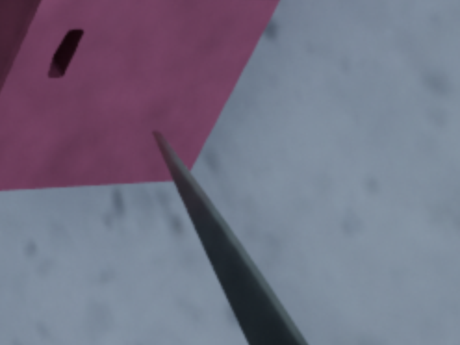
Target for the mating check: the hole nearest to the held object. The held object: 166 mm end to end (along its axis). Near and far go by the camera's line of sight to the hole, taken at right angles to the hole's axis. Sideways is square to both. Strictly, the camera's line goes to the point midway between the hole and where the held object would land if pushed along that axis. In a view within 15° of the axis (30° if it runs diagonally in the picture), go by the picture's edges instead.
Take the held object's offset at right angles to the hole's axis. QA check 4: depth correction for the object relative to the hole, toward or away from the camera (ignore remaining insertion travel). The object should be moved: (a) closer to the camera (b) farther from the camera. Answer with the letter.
a
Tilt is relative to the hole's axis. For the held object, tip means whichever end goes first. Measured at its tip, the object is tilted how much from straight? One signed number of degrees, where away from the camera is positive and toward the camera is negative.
+3°
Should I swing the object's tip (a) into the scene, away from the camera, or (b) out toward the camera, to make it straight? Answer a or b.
b
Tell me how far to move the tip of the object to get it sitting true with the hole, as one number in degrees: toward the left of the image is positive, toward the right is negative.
4°
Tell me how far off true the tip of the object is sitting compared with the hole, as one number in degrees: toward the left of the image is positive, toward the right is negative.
-4°
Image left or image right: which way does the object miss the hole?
Image right
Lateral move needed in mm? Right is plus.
-2.9 mm
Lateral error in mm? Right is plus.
2.9 mm
